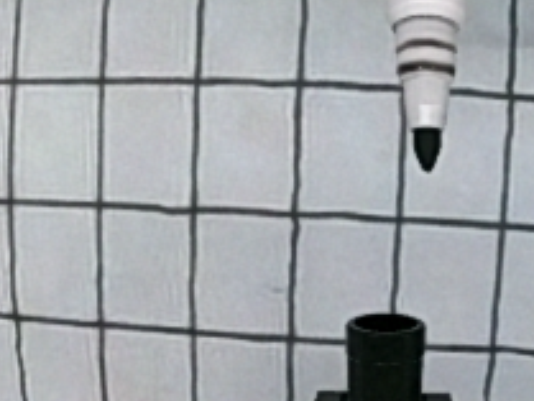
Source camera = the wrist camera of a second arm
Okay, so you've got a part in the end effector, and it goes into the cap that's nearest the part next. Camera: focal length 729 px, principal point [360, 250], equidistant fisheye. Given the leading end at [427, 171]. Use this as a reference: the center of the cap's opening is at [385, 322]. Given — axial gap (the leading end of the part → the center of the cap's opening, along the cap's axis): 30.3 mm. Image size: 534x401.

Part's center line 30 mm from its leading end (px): [425, 24]
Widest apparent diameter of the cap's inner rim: 64 px
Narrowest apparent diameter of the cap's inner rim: 17 px
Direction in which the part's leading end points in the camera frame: [-0.01, 0.99, -0.11]
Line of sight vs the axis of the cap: 74.1 deg
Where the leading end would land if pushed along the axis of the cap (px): [424, 328]
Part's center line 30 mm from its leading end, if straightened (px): [428, 12]
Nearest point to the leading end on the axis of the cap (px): [387, 170]

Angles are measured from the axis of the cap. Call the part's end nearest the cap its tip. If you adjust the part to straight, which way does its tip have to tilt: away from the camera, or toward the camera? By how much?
Away from the camera, 16.4 degrees

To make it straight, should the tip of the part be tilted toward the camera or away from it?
The tip should be tilted 16.4° away from the camera.

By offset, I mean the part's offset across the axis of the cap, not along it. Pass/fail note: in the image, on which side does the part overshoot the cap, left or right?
Right

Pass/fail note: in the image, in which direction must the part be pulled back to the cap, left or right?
Left

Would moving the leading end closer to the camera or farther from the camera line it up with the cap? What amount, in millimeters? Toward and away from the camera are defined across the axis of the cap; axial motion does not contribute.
Farther, 3.4 mm
